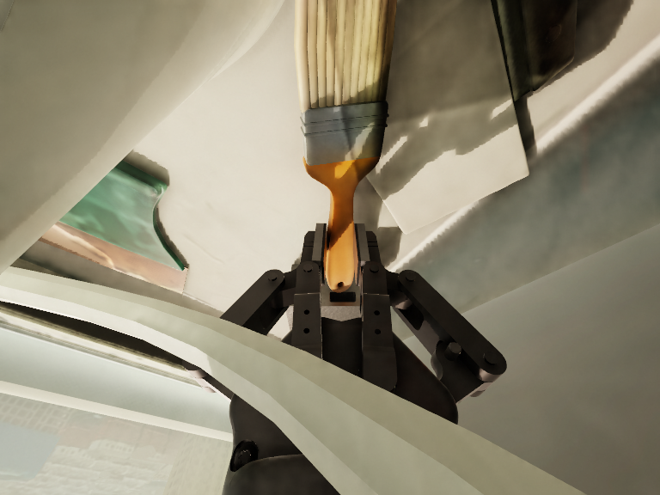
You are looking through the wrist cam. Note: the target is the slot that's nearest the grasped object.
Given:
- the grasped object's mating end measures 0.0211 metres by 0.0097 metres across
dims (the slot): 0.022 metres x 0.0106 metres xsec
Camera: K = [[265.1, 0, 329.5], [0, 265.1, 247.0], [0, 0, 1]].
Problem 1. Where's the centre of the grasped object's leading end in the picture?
[339, 288]
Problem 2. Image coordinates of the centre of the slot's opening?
[342, 296]
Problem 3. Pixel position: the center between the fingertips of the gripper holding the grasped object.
[340, 240]
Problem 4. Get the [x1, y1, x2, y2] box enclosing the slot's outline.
[329, 291, 356, 302]
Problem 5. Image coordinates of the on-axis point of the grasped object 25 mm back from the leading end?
[339, 269]
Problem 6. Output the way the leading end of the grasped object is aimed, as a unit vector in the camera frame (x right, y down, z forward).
[0.02, 0.72, 0.69]
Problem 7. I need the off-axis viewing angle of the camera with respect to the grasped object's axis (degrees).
37
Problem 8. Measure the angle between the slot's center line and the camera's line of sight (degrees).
38
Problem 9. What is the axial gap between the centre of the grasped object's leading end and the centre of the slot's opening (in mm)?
1.1
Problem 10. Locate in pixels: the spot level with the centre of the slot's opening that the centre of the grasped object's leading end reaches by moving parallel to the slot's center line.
[339, 289]
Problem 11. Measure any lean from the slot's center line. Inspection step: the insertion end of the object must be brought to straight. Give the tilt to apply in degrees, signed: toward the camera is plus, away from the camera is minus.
3°
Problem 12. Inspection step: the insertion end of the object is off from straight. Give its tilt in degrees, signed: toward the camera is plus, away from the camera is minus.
-3°
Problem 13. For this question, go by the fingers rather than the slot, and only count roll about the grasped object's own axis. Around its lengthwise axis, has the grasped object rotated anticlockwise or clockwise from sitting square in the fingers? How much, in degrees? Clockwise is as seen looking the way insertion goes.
14° anticlockwise
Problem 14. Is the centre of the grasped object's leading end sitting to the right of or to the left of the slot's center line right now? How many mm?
2.4 mm left
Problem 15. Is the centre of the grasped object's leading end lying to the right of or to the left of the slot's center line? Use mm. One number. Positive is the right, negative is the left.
-2.4
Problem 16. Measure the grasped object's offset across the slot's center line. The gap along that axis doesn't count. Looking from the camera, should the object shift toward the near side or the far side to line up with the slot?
Near side
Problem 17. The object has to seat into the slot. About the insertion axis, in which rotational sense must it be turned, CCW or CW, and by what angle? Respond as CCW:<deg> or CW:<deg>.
CW:14
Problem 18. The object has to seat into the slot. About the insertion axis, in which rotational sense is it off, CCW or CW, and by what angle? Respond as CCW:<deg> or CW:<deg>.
CCW:14
